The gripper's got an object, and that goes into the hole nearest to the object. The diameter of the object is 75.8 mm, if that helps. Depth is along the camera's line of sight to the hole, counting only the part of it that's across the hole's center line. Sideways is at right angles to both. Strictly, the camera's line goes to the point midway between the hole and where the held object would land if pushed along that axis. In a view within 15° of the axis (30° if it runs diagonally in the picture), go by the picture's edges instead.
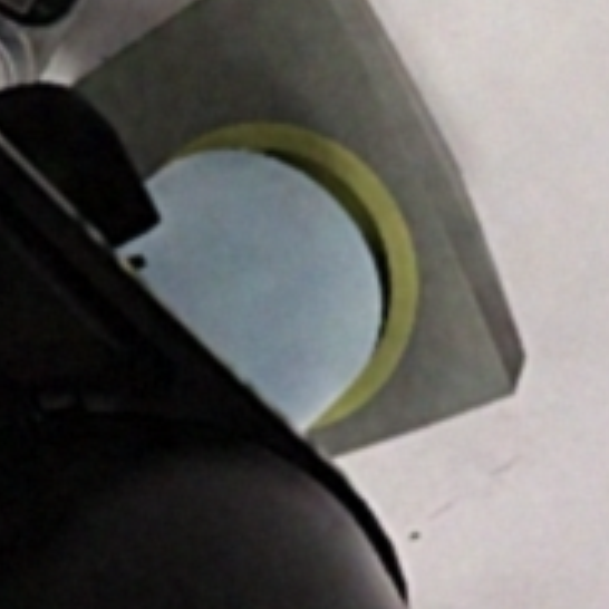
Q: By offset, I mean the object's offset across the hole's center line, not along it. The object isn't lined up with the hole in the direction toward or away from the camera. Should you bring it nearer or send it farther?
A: Farther

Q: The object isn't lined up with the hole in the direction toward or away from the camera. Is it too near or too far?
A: Too near

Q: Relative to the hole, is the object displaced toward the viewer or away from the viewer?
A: Toward the viewer

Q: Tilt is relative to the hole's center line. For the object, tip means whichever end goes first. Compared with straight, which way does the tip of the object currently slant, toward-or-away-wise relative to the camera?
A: Toward the camera

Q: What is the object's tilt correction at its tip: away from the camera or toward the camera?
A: The tip needs 9° away from the camera.

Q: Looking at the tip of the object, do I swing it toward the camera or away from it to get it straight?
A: Away

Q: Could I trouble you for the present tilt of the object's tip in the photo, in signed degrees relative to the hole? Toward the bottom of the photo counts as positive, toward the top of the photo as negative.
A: -11°

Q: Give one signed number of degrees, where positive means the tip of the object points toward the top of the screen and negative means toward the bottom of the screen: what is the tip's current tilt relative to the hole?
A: 11
